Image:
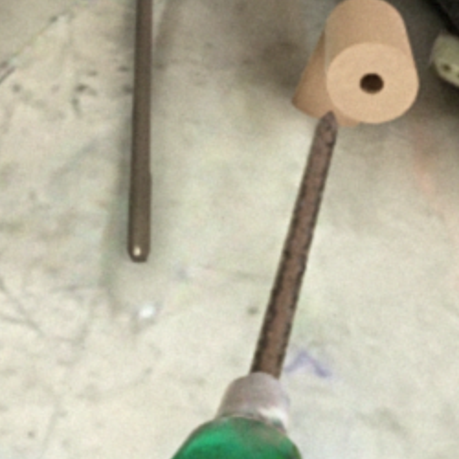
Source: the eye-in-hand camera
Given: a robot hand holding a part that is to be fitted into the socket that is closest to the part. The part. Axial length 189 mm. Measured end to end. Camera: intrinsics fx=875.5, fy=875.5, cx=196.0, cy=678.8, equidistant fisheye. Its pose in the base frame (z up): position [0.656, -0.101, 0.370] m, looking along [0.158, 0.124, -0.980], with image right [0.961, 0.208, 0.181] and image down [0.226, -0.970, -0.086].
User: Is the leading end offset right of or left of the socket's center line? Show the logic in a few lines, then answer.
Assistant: Leading end at (330, 113), socket at (371, 83)
Gap along the axis ≈ 19.6 mm
Pushed straight in, it lands at (330, 84)
Its miss has a component of 41.1 px left
Scale that way ≈ 4.24 px/mm
Offset = 41.1 / 4.24 = 9.7 mm
Answer: left

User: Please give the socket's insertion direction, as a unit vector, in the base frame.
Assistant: [0.00, 0.92, -0.39]

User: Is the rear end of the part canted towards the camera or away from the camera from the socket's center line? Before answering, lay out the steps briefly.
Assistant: Leading end at (330, 113)
50 mm back along its center line: (300, 236)
If it were straight, that would be at (329, 218)
The difference has a component of 17.7 px away from the camera
At about 4.75 px/mm, that's 17.7 / 4.75 = 3.7 mm
Its rear end leans asin(3.7 / 50) = 4° that way, so its leading end points towards the camera
Answer: away

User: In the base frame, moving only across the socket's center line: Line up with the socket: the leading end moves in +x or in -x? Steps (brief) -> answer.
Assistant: Move right ≈ 9.7 mm, along [0.92, 0.15, 0.36]
Move away from the camera ≈ 0.0 mm, along [0.39, -0.36, -0.85]
x: 9.7 × 0.92 + 0.0 × 0.39 = 8.9 mm
Answer: +x

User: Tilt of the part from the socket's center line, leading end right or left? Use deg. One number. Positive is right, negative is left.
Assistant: 6

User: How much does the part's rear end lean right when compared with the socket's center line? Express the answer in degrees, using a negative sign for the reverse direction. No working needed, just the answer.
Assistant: -6

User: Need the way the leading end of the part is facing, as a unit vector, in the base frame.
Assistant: [0.07, 0.96, -0.29]

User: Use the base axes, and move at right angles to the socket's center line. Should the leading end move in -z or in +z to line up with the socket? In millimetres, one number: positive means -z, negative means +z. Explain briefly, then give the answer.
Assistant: Move right ≈ 9.7 mm, along [0.92, 0.15, 0.36]
Move away from the camera ≈ 0.0 mm, along [0.39, -0.36, -0.85]
z: 9.7 × 0.36 + 0.0 × -0.85 = 3.5 mm
Answer: -3.5

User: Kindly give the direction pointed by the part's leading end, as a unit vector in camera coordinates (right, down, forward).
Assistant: [0.21, -0.89, 0.41]
